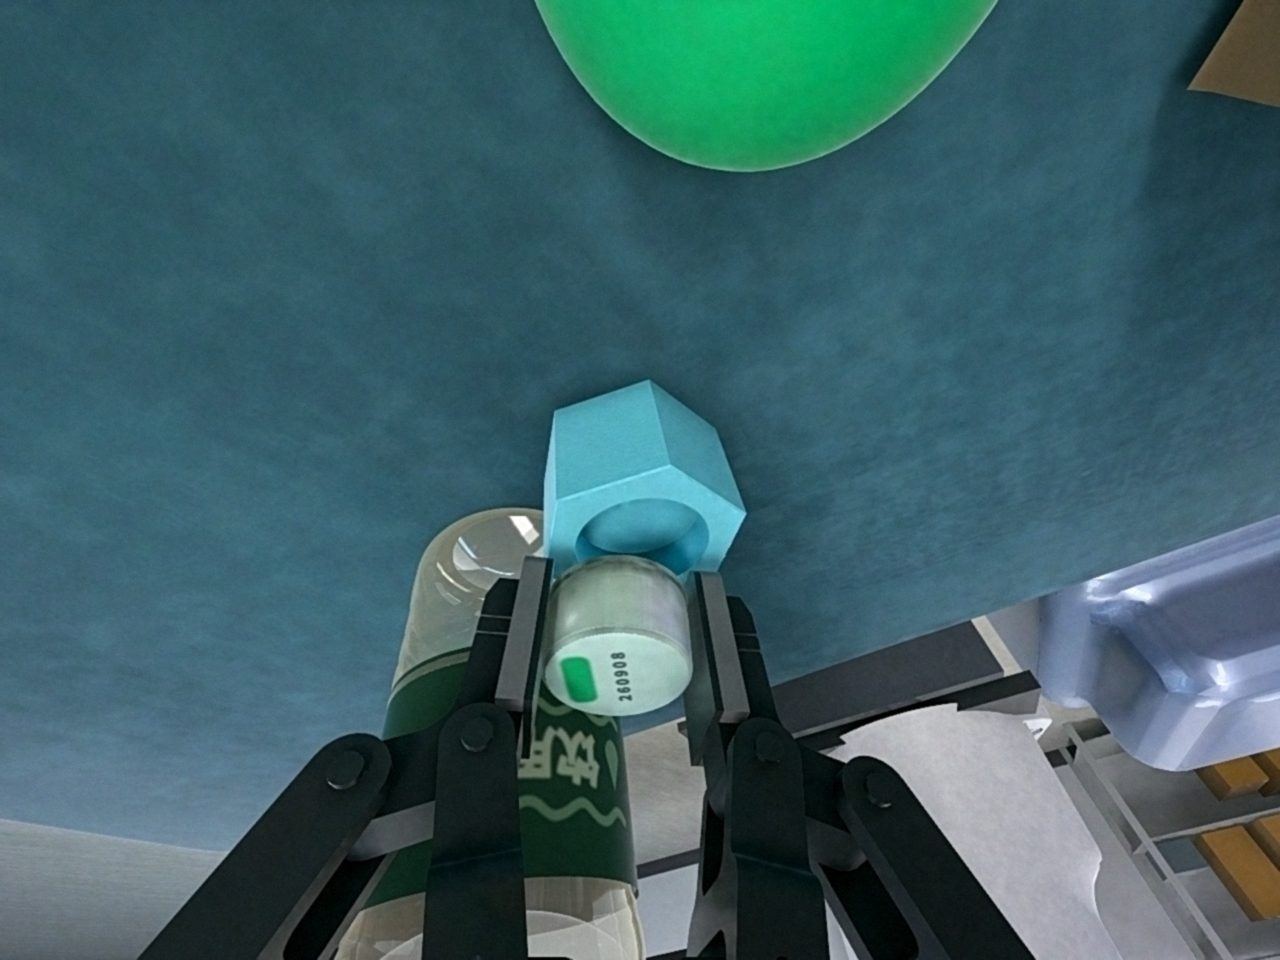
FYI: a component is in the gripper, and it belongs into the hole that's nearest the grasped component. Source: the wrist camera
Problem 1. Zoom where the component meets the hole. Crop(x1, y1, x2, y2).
crop(470, 450, 790, 770)
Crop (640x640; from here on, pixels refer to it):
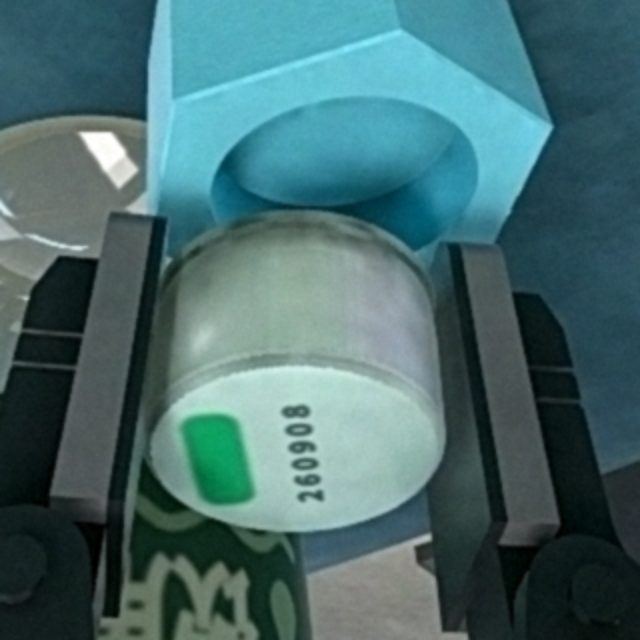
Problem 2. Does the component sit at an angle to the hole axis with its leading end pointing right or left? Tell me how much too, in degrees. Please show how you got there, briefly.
Leading end at (296, 307)
20 mm back along its center line: (294, 454)
If it were straight, that would be at (313, 464)
The difference has a component of 17.0 px left
At about 9.35 px/mm, that's 17.0 / 9.35 = 1.8 mm
Its back end leans asin(1.8 / 20) = 5° that way, so its leading end points right
Final answer: 5° right
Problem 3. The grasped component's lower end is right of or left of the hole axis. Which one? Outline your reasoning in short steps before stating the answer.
Leading end at (296, 307), hole at (345, 191)
Gap along the axis ≈ 16.0 mm
Pushed straight in, it lands at (284, 204)
Its miss has a component of 62.2 px left
Scale that way ≈ 7.58 px/mm
Offset = 62.2 / 7.58 = 8.2 mm
Final answer: left
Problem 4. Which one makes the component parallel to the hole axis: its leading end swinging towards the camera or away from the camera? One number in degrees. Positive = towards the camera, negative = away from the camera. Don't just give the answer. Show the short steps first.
If it were straight, the component would be seen about 56° from end-on
It's seen about 50° from end-on
Its back end leans 56 - 50 = 6° towards the camera, so its leading end points away from the camera
Final answer: 6
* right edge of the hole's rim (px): (478, 172)
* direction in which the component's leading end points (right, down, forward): [-0.02, -0.60, 0.80]
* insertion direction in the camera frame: [-0.12, -0.68, 0.72]
